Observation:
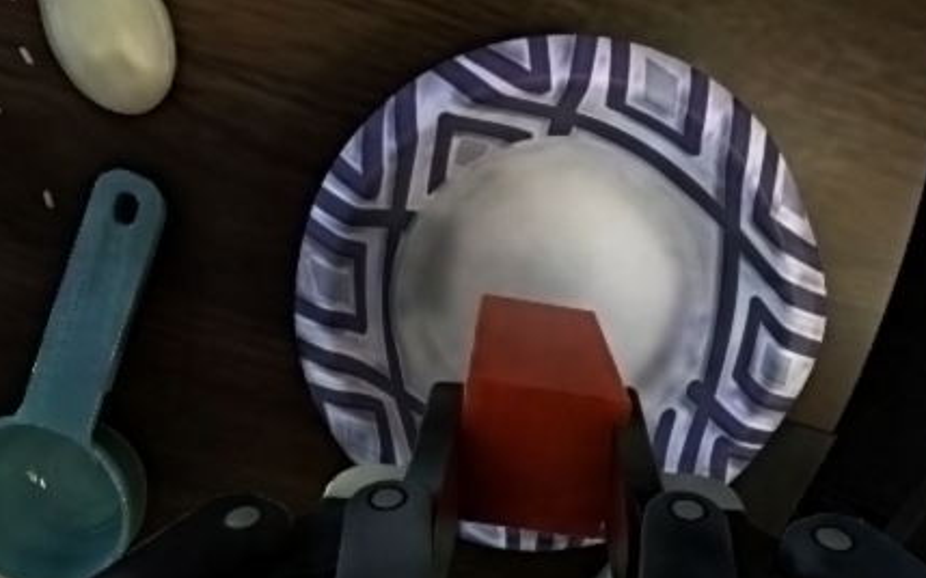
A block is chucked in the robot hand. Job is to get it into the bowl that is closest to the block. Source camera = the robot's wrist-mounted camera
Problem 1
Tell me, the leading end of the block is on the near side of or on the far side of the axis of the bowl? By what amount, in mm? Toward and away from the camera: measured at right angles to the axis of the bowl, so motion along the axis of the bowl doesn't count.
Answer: near side, 0.5 mm
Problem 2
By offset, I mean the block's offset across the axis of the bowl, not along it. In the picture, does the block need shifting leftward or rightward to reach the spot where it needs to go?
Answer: It needs shifting rightward.
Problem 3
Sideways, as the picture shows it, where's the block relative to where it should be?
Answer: Too far left
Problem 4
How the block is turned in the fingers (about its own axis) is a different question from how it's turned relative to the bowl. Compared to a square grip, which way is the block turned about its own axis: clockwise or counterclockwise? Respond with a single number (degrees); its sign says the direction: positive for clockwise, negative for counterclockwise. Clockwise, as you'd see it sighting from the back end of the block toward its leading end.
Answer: 7.4
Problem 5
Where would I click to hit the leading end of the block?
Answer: [529, 355]
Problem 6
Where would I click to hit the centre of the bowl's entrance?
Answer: [554, 333]
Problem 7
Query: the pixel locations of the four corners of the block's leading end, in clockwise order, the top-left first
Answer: [481, 292], [596, 310], [573, 414], [465, 398]
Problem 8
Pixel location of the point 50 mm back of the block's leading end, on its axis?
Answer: [534, 441]
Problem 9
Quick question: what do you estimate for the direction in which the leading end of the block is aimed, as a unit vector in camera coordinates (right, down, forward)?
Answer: [0.00, -0.41, 0.91]
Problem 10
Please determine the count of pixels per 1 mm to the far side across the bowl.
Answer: 3.3
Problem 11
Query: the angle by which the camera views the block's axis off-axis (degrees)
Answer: 19.6°
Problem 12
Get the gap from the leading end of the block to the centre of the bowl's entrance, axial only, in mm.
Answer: 19.9 mm
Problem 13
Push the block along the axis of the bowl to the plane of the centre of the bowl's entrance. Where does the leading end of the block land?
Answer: [529, 332]
